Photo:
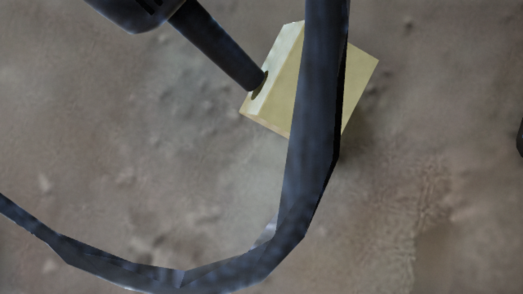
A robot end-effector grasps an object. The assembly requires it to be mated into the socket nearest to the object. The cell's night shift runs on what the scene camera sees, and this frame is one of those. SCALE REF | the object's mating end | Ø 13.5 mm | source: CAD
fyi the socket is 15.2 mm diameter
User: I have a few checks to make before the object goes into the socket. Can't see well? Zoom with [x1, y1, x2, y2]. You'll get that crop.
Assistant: [180, 20, 300, 140]
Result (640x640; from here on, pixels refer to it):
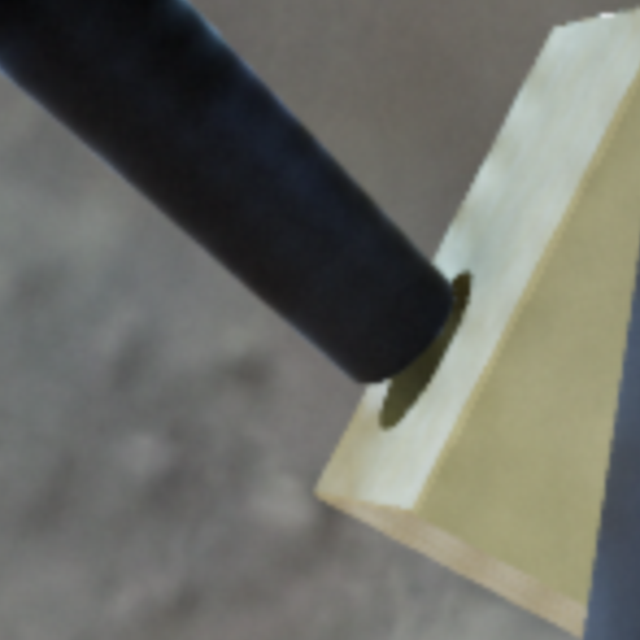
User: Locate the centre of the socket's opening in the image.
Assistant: (425, 350)
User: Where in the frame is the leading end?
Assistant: (407, 336)
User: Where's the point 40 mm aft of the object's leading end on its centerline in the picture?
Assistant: (77, 17)
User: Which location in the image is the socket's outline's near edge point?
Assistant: (443, 360)
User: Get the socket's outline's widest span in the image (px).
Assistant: 182 px
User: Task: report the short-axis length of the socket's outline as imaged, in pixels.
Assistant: 39 px
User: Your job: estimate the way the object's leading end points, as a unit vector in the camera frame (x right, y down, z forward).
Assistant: [0.66, 0.61, 0.44]
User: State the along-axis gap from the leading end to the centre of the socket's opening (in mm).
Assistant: 2 mm
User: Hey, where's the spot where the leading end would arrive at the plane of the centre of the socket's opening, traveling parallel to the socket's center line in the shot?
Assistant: (426, 347)
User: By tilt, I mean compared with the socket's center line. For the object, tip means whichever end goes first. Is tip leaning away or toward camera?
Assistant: away
